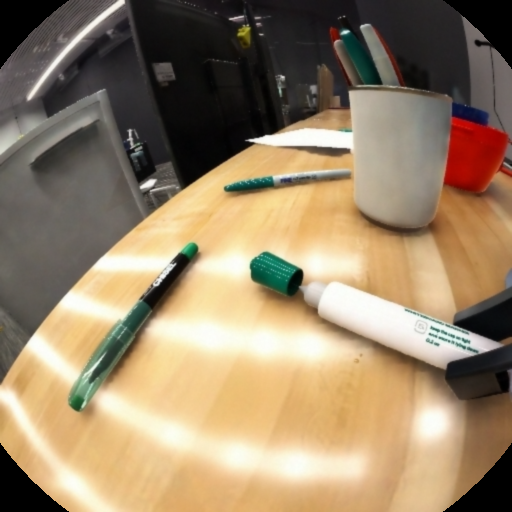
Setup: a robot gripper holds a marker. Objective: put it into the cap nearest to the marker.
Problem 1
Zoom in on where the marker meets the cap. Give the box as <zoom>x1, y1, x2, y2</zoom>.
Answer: <zoom>270, 230, 420, 380</zoom>
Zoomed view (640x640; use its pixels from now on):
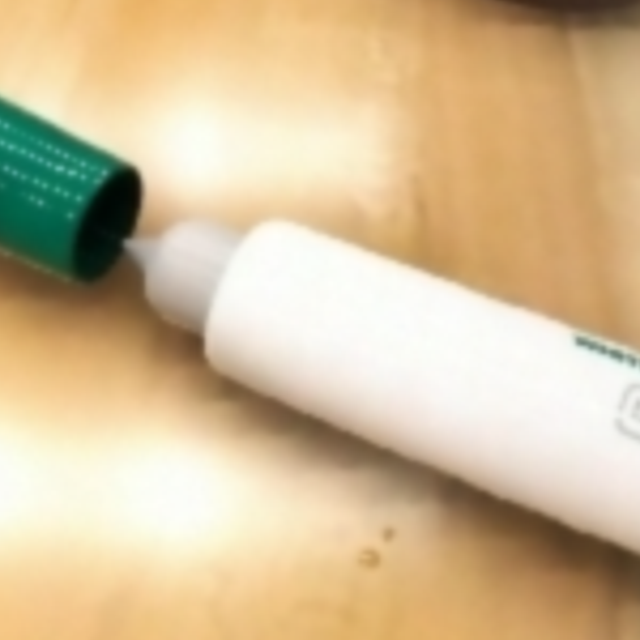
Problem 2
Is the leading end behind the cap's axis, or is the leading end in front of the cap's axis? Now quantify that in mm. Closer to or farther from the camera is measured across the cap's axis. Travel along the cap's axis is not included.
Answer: Behind, 1.4 mm
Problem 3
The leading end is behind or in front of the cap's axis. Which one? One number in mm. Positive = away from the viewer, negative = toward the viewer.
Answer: 1.4
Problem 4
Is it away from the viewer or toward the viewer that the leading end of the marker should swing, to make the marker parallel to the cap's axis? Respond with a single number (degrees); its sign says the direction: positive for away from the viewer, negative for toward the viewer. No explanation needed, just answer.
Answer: -2
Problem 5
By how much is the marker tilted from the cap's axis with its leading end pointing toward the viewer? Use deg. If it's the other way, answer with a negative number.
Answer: -2
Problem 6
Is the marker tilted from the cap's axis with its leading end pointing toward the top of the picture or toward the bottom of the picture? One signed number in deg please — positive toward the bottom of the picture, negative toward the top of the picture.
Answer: 2
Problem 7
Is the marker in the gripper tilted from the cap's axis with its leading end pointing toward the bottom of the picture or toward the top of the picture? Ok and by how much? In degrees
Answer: Down, 2°
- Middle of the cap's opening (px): [108, 225]
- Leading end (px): [124, 243]
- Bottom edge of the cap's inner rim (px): [82, 280]
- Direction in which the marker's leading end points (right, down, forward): [-0.73, -0.28, 0.62]
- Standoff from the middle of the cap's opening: 2.1 mm
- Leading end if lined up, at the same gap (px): [124, 233]
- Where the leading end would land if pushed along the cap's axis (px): [109, 236]
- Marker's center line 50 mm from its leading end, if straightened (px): [533, 431]
